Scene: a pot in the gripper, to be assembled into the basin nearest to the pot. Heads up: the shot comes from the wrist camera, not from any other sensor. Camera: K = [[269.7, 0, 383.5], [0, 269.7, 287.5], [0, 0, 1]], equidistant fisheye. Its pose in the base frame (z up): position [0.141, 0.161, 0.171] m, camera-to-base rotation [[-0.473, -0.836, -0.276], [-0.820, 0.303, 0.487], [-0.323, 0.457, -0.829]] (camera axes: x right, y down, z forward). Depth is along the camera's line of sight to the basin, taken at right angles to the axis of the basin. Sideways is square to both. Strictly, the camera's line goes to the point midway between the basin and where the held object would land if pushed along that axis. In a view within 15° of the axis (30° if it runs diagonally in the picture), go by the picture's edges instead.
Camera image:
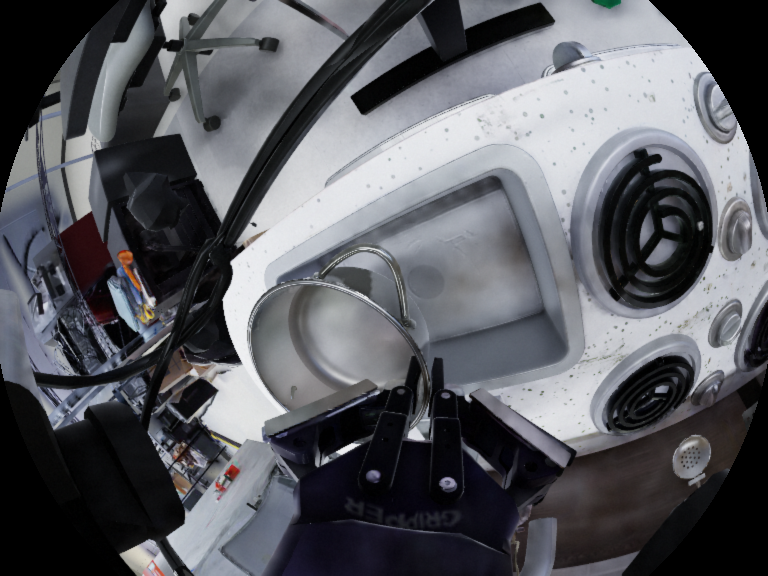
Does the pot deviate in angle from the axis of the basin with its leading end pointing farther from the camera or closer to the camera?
Farther
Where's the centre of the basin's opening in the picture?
(411, 321)
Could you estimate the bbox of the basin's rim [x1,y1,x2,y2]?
[269, 159, 571, 400]
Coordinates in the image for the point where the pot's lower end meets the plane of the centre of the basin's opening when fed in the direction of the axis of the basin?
(364, 325)
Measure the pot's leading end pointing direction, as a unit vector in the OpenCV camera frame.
[0.26, -0.33, 0.91]
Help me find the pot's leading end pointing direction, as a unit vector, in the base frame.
[-0.10, 0.13, -0.99]
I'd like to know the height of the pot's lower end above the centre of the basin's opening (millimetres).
11.9 mm
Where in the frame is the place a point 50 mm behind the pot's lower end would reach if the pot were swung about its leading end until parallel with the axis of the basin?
(331, 375)
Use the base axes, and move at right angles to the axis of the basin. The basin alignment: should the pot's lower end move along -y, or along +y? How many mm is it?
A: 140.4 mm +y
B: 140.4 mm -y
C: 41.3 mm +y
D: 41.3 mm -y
D
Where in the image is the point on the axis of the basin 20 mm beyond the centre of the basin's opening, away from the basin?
(404, 336)
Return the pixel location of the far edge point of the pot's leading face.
(338, 373)
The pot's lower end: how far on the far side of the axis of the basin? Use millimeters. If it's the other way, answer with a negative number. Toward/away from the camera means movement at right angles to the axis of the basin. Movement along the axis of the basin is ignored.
+28.0
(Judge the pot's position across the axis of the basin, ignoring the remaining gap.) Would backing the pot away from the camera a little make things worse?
Yes
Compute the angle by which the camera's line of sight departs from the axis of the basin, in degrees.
37°
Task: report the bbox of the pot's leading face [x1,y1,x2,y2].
[304, 272, 422, 383]
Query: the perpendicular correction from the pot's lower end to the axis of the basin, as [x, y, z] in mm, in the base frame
[-8.2, -41.3, 0.0]
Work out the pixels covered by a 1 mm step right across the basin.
1.3
